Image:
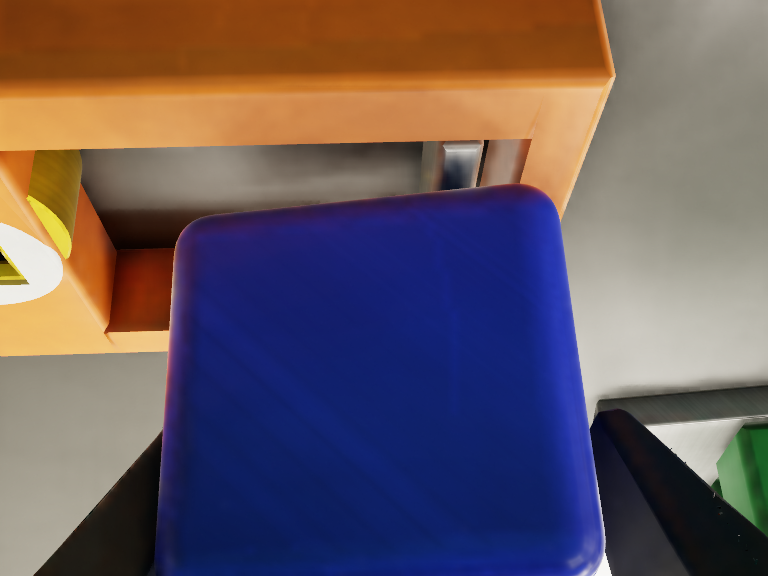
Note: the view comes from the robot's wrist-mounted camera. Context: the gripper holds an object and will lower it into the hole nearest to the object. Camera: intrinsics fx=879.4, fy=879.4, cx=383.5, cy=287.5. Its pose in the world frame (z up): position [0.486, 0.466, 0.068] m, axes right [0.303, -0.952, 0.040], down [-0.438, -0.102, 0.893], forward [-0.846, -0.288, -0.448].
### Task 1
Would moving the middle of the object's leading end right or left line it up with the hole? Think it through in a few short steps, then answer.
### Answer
Leading end at x=382, y=265, hole at x=280, y=252
Gap along the axis ≈ 2.6 mm
Pushed straight in, it lands at x=382, y=247
Its miss has a component of 102.1 px right
Scale that way ≈ 7.99 px/mm
Offset = 102.1 / 7.99 = 12.8 mm
Final answer: left
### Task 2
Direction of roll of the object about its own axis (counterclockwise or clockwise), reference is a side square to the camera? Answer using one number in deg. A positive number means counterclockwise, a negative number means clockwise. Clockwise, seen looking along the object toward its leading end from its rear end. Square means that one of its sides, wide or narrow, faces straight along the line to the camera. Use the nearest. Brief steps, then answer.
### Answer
Across its leading end, its midline runs from x=229, y=281 to x=542, y=249
Square to the camera, that would run from x=225, y=273 to x=540, y=258
So it's rolled about 7° counterclockwise
Final answer: 7
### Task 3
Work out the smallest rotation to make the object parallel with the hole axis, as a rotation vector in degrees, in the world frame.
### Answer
[-1, 2, 0]
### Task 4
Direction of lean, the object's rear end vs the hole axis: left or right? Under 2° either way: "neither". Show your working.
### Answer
Leading end at x=382, y=265
30 mm back along its center line: x=394, y=511
If it were straight, that would be at x=393, y=509
The difference has a component of 1.4 px right
At about 9.14 px/mm, that's 1.4 / 9.14 = 0.2 mm
Its rear end leans asin(0.2 / 30) = 0° that way
Final answer: neither
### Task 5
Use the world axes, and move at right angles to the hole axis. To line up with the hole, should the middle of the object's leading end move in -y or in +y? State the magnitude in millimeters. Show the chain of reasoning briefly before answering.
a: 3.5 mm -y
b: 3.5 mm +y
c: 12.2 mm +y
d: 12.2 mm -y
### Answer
Move right ≈ -12.8 mm, along [0.26, -0.97, 0.00]
Move away from the camera ≈ 1.0 mm, along [-0.97, -0.26, 0.00]
y: -12.8 × -0.97 + 1.0 × -0.26 = 12.2 mm
Final answer: c
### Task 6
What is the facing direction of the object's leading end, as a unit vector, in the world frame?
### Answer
[0.03, 0.01, -1.00]
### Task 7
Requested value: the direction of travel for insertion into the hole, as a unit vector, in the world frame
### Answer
[0.00, 0.00, -1.00]
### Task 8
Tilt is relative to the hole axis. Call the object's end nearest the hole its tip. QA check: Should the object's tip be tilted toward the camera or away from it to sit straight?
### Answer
The tip should be tilted 2° away from the camera.
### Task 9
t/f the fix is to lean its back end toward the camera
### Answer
true
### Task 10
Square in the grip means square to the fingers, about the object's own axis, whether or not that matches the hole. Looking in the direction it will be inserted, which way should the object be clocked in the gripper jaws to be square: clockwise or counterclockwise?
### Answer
Clockwise
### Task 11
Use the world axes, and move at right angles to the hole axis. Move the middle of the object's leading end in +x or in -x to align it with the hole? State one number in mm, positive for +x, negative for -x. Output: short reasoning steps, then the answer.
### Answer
Move right ≈ -12.8 mm, along [0.26, -0.97, 0.00]
Move away from the camera ≈ 1.0 mm, along [-0.97, -0.26, 0.00]
x: -12.8 × 0.26 + 1.0 × -0.97 = -4.3 mm
Final answer: -4.3
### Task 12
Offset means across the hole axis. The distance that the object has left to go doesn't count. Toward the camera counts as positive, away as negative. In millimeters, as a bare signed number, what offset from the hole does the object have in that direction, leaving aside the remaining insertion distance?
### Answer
1.0
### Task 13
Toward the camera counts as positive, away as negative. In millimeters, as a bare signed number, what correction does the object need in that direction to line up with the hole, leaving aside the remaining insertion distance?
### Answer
-1.0
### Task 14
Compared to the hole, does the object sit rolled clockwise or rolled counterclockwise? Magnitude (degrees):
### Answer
counterclockwise, 9°
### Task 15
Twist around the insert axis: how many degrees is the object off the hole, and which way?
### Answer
9°, counterclockwise
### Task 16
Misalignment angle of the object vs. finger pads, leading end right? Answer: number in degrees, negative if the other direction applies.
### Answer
-1
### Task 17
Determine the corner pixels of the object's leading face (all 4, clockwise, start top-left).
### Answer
x=177, y=208, x=546, y=167, x=538, y=309, x=267, y=334
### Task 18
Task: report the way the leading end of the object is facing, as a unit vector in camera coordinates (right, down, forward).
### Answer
[-0.04, -0.91, 0.42]
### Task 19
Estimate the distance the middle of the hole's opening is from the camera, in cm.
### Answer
11.1 cm
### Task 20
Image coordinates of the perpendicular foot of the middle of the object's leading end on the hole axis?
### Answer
x=279, y=271
